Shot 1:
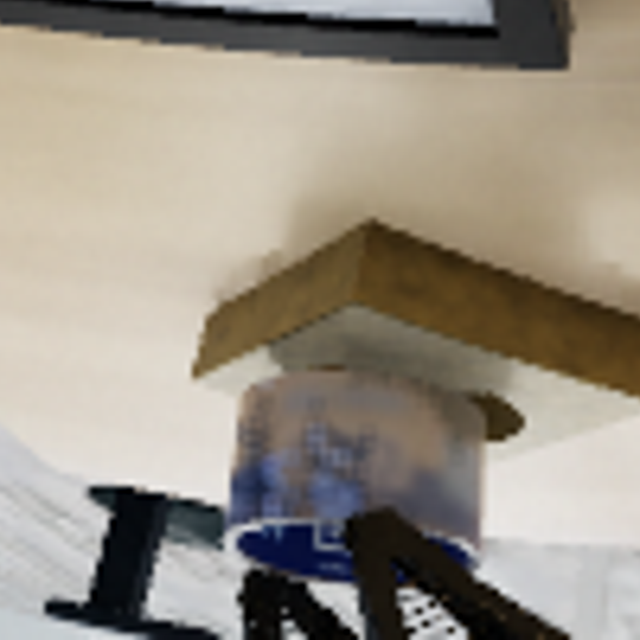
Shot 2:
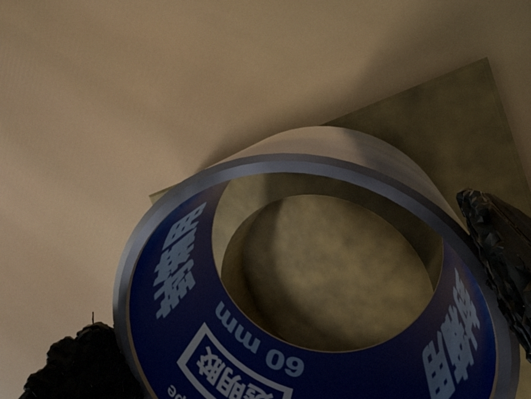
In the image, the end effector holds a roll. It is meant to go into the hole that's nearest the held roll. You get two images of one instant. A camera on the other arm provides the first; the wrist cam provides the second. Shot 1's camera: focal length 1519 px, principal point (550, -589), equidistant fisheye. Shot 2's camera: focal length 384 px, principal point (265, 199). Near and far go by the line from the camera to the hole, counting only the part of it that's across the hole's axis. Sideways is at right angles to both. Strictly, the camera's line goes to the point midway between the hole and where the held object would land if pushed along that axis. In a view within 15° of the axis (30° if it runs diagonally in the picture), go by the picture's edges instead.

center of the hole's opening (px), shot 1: (407, 408)
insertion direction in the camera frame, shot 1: [0.12, -0.55, 0.83]
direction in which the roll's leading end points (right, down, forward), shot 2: [0.24, -0.27, 0.93]
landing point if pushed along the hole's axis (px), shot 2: (328, 238)
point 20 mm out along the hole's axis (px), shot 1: (397, 457)
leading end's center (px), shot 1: (361, 417)

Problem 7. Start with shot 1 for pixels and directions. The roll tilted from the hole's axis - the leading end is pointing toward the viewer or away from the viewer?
away

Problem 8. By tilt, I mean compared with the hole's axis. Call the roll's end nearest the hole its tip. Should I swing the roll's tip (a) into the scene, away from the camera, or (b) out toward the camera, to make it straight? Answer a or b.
b
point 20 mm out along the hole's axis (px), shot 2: (301, 328)
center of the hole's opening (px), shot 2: (316, 300)
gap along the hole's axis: 14 mm
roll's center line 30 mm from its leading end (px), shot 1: (356, 495)

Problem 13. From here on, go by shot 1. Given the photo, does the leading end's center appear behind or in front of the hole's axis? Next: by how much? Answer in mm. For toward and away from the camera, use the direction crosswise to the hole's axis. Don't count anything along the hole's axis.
in front, 22 mm

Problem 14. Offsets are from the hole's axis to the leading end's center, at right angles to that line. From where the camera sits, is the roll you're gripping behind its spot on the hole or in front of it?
In front
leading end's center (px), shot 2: (319, 252)
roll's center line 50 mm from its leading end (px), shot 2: (293, 345)
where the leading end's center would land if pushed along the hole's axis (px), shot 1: (368, 381)
